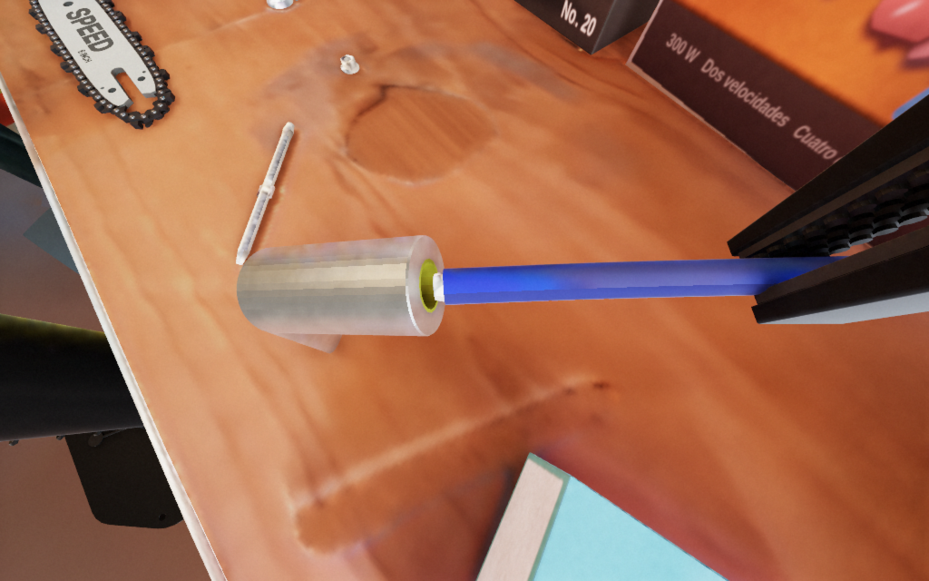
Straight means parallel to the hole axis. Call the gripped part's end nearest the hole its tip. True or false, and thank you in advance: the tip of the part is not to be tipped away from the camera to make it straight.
False
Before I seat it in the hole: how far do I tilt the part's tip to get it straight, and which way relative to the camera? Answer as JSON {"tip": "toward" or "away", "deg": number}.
{"tip": "away", "deg": 14.0}
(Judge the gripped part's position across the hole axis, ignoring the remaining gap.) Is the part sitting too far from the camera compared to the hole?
No
